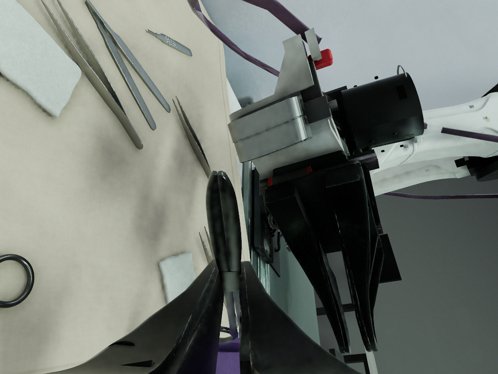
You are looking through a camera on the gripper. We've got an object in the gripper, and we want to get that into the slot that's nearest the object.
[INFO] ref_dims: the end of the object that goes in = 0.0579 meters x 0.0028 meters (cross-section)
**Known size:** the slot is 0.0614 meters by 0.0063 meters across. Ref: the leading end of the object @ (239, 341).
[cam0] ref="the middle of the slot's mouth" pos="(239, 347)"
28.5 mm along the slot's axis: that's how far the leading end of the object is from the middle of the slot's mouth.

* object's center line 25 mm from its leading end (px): (238, 330)
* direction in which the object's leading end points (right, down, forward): [0.01, 0.62, 0.78]
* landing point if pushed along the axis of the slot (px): (239, 354)
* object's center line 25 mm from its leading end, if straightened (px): (238, 327)

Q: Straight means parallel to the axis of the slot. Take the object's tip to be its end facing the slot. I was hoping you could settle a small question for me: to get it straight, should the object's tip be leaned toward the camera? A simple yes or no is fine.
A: Yes

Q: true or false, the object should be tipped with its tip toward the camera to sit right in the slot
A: true

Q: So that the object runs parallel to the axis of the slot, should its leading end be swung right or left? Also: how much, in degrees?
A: 1 degree left

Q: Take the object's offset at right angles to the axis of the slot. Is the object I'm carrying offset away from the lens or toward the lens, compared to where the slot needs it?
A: It's offset toward the lens.
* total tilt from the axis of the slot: 4 degrees
